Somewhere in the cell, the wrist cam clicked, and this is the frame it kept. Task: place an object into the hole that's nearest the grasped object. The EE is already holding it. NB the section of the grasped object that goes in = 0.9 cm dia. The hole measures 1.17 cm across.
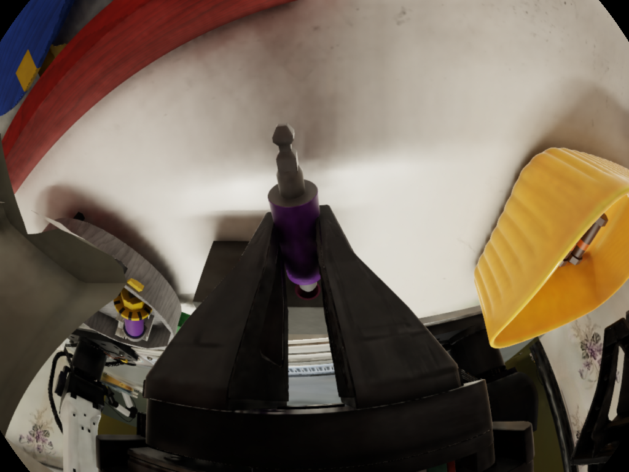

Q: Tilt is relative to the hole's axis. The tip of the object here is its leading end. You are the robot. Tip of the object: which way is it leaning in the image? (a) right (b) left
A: a

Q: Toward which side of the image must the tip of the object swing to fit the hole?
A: Left

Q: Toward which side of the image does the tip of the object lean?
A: Right

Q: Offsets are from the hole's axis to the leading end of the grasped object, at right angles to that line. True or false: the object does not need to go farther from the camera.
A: False

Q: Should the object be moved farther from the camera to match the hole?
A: Yes
